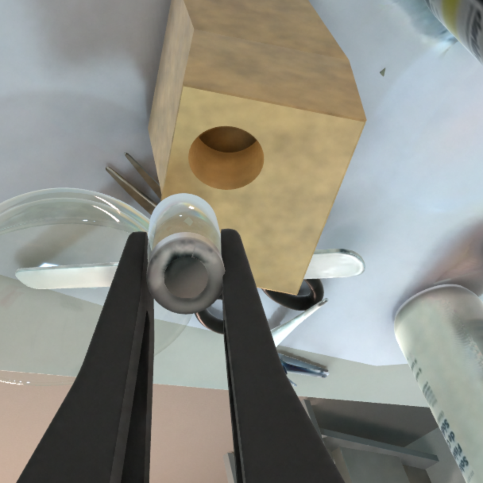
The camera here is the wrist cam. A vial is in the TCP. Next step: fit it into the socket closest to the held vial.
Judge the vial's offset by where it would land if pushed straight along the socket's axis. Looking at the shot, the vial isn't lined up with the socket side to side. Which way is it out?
Left
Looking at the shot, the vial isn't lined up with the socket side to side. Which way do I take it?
Right
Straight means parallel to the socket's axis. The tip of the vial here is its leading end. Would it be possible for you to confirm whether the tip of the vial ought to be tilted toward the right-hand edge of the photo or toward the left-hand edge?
It ought to be tilted toward the right-hand edge.
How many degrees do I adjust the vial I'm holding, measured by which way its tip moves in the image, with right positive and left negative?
4°
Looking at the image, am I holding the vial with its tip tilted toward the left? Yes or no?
Yes
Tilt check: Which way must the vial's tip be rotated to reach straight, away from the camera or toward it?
The tip must be rotated 24° toward the camera.
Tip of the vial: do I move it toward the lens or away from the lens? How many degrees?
Toward the lens, 24°
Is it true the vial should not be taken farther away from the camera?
No
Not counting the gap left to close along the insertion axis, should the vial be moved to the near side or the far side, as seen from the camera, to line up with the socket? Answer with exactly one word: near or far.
far
